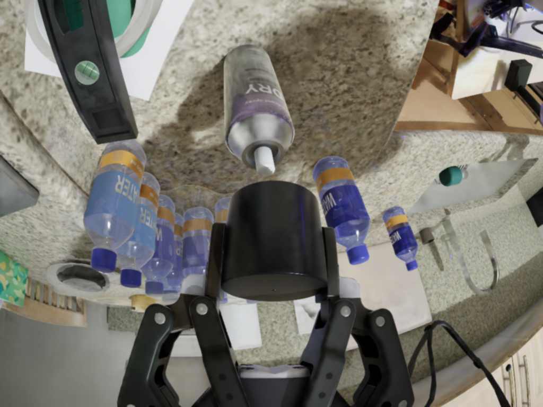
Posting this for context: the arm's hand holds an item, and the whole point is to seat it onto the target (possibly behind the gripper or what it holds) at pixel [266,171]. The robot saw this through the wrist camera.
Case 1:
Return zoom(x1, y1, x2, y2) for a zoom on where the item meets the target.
zoom(200, 90, 380, 270)
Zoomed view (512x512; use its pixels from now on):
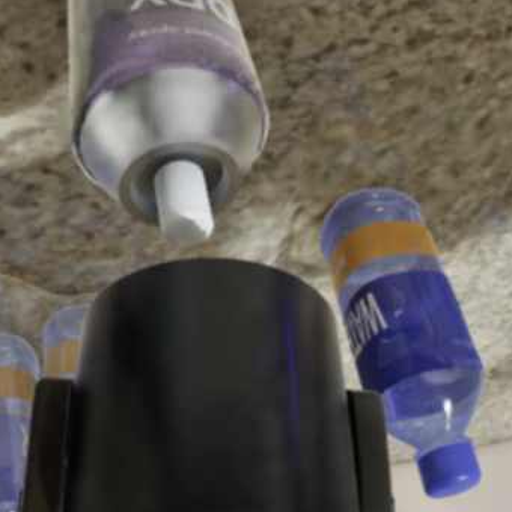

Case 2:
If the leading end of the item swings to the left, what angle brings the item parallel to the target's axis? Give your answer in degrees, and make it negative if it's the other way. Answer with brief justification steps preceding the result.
Leading end at (209, 341)
30 mm back along its center line: (210, 480)
If it were straight, that would be at (234, 483)
The difference has a component of 23.2 px to the left
At about 5.56 px/mm, that's 23.2 / 5.56 = 4.2 mm
Its tail end leans asin(4.2 / 30) = 8° that way, so its leading end points to the right
So: 8

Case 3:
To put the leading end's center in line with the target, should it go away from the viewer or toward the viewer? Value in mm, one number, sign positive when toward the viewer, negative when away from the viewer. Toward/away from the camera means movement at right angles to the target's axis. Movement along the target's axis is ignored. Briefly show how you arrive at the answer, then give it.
Leading end at (209, 341), target at (188, 232)
Gap along the axis ≈ 30.2 mm
Pushed straight on, it lands at (188, 225)
Its miss has a component of 6.9 px toward the viewer
Scale that way ≈ 2.77 px/mm
Offset = 6.9 / 2.77 = 2.5 mm
So: -2.5

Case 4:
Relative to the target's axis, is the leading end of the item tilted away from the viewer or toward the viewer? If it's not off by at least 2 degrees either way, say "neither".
Away
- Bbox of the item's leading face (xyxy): [82, 256, 337, 403]
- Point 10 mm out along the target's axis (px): (194, 267)
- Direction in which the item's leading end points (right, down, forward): [0.00, -0.81, 0.58]
